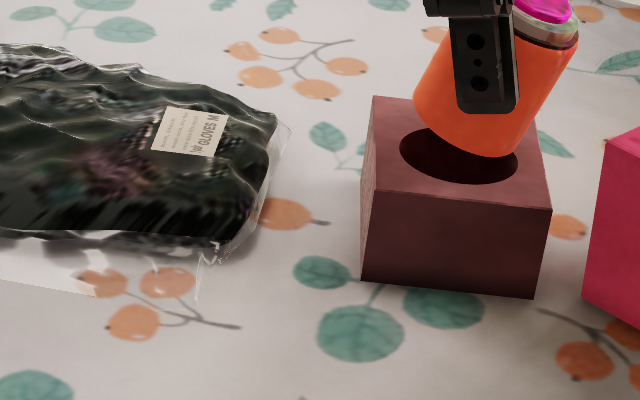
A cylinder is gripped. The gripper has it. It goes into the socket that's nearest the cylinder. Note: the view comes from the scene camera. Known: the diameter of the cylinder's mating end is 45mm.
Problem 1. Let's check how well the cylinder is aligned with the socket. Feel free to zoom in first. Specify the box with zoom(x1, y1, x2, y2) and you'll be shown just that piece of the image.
zoom(350, 0, 610, 260)
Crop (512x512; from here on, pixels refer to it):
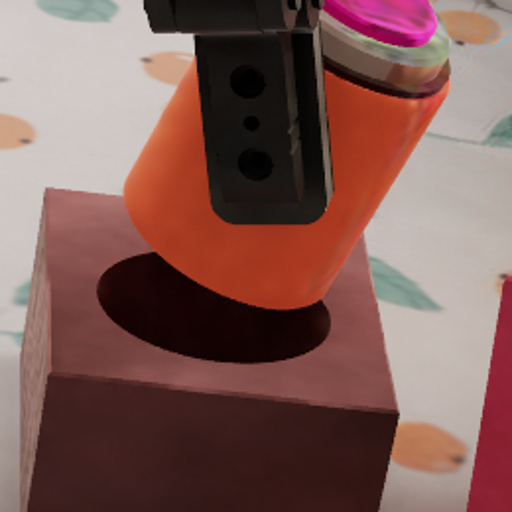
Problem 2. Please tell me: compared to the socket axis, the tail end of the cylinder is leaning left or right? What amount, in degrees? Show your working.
Bottom at (223, 239)
50 mm back along its center line: (344, 34)
If it were straight, that would be at (265, 4)
The difference has a component of 82.8 px right
At about 5.35 px/mm, that's 82.8 / 5.35 = 15.5 mm
Its tail end leans asin(15.5 / 50) = 18° that way, so its bottom points left
Answer: 18° right
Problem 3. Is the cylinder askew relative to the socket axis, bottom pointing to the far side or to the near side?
Far side
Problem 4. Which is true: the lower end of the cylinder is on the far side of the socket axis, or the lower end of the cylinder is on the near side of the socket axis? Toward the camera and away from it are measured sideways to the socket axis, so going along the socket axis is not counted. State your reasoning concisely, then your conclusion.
Bottom at (223, 239), socket at (213, 305)
Gap along the axis ≈ 9.1 mm
Pushed straight in, it lands at (216, 280)
Its miss has a component of 25.1 px to the far side
Scale that way ≈ 2.36 px/mm
Offset = 25.1 / 2.36 = 10.6 mm
Answer: Far side
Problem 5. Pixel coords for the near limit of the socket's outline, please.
(203, 361)
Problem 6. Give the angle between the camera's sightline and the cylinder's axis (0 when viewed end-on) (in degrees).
63
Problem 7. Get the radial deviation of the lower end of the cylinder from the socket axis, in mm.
10.7
